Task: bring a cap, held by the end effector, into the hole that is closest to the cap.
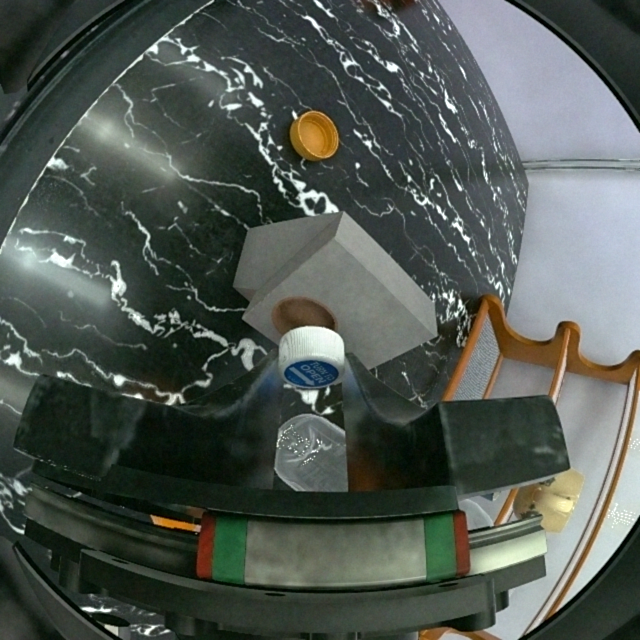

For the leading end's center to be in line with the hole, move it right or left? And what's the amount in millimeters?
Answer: Left, 6.7 mm

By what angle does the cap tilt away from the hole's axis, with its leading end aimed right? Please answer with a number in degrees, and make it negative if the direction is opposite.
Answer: -13.0
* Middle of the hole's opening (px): (304, 323)
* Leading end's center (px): (311, 345)
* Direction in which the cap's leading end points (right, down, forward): [-0.01, -0.77, 0.63]
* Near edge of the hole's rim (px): (310, 300)
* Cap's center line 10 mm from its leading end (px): (311, 363)
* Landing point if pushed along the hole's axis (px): (316, 328)
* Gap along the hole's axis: 11.8 mm

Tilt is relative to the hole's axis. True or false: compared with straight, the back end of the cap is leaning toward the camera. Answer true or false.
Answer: false
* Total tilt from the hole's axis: 13.5°
